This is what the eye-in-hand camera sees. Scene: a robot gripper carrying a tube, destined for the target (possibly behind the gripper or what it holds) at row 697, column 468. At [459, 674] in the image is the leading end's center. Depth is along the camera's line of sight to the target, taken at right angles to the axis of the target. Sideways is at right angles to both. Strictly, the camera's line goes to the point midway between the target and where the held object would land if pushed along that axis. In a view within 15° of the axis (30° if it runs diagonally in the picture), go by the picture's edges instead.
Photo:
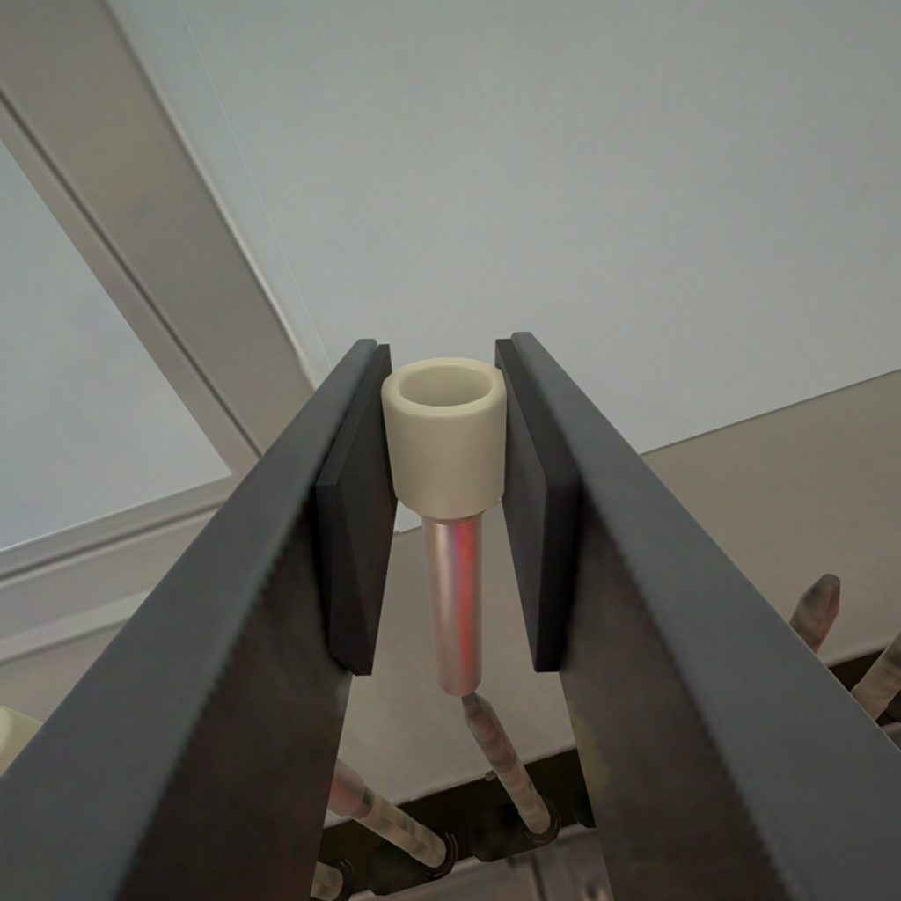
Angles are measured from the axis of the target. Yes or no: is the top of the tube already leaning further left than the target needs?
no
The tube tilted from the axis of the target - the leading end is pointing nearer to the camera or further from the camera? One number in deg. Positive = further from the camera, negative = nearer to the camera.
-0.3
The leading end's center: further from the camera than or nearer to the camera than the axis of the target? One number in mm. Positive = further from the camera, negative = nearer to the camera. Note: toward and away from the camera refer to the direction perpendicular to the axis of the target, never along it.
+3.9
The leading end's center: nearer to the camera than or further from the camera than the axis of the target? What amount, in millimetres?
3.9 mm further
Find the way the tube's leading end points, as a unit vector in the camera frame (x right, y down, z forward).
[0.04, 0.83, 0.56]
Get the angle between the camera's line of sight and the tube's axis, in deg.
30.2
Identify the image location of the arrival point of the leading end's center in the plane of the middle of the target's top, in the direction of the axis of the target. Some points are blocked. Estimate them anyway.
[464, 682]
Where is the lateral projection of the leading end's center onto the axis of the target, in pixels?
[463, 688]
